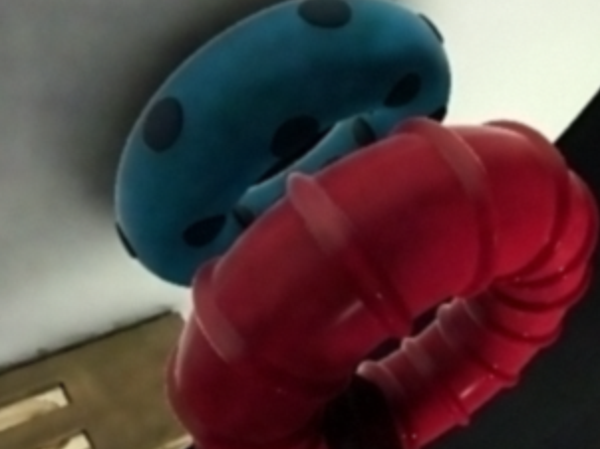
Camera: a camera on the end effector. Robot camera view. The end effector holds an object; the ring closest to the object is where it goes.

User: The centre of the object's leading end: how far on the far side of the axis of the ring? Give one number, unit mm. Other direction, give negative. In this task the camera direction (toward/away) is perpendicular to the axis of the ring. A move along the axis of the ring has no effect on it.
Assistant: -8

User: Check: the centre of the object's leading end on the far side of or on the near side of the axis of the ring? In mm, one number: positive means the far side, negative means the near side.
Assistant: -8

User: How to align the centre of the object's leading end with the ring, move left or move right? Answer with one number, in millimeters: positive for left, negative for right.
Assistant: -4

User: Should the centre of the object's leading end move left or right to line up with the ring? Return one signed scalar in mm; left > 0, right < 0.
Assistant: -4

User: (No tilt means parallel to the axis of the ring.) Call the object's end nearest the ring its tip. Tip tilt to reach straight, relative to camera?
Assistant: 25° toward the camera.

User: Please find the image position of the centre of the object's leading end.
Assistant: (370, 289)

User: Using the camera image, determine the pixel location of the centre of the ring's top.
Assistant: (326, 200)

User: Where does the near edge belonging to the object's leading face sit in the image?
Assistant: (283, 179)

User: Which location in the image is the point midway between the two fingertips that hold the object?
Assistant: (284, 410)

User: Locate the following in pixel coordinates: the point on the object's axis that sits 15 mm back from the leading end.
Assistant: (406, 339)

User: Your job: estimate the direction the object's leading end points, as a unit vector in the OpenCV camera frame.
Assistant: [-0.44, -0.61, 0.66]

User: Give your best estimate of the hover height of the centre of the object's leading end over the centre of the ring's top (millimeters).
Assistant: 26

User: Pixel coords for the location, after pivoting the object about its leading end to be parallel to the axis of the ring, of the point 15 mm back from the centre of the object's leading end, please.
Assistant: (409, 344)

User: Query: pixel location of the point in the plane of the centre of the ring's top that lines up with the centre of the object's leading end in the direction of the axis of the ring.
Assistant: (306, 201)

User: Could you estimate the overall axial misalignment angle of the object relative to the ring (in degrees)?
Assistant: 25
